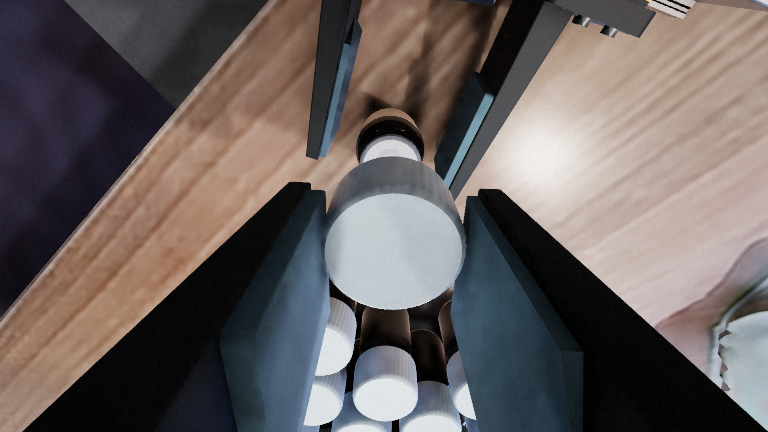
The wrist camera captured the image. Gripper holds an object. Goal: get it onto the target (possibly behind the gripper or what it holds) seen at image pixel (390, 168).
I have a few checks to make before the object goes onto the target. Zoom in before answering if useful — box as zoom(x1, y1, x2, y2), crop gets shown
zoom(250, 120, 460, 330)
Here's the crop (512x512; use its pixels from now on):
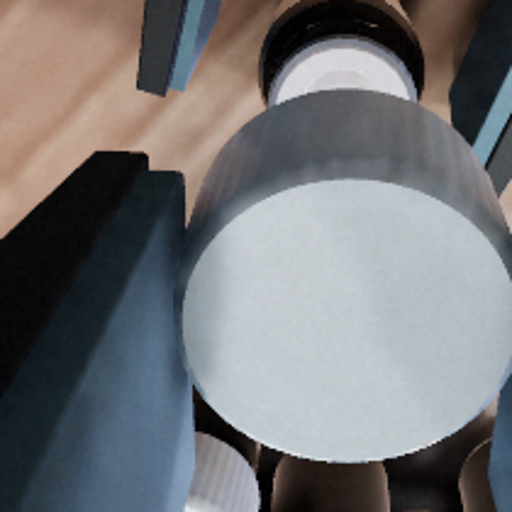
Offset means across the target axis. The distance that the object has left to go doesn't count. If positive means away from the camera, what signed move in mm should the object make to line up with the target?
-2.1 mm
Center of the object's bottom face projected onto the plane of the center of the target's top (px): [342, 133]
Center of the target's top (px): [342, 117]
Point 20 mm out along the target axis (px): [345, 170]
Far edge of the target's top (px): [345, 182]
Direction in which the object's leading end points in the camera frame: [0.01, -0.46, 0.89]
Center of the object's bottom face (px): [345, 233]
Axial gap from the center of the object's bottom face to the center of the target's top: 31.4 mm
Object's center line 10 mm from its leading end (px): [347, 290]
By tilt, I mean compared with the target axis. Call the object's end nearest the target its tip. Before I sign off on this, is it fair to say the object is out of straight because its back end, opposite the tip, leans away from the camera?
Yes
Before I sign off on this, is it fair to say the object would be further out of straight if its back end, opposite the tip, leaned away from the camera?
Yes
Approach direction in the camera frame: [0.01, -0.40, 0.92]
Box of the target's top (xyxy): [274, 48, 411, 181]
